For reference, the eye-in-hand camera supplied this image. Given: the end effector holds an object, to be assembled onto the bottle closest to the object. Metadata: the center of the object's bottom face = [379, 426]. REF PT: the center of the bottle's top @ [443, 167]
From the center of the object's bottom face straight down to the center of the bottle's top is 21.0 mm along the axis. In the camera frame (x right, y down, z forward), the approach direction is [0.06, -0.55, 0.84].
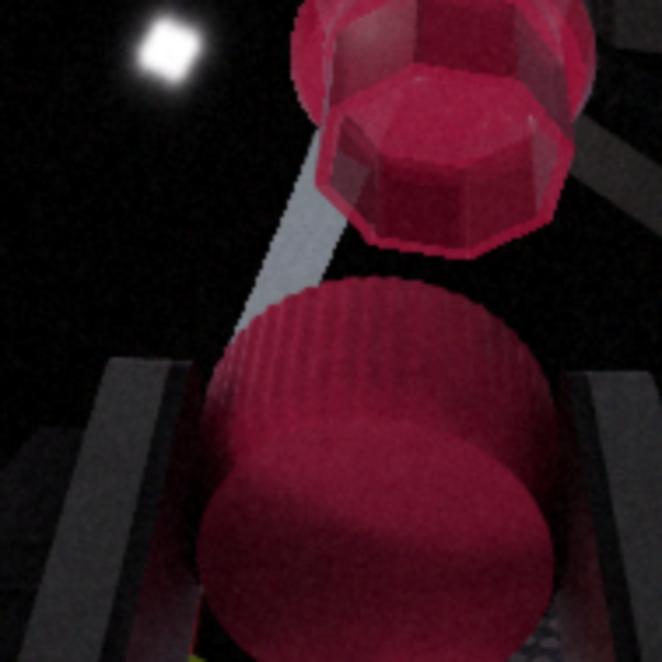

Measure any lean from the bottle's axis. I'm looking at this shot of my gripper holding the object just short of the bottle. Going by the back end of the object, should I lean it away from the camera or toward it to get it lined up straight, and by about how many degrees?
Away from the camera, 13°
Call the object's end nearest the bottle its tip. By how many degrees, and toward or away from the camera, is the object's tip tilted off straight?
13 degrees, away from the camera.
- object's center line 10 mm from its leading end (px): [376, 509]
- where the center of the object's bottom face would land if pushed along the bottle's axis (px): [384, 252]
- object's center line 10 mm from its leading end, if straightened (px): [375, 529]
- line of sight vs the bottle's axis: 41 deg
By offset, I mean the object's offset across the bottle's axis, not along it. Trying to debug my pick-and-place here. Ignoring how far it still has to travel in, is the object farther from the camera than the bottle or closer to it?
Farther
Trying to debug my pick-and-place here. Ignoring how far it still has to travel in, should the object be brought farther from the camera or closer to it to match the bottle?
Closer
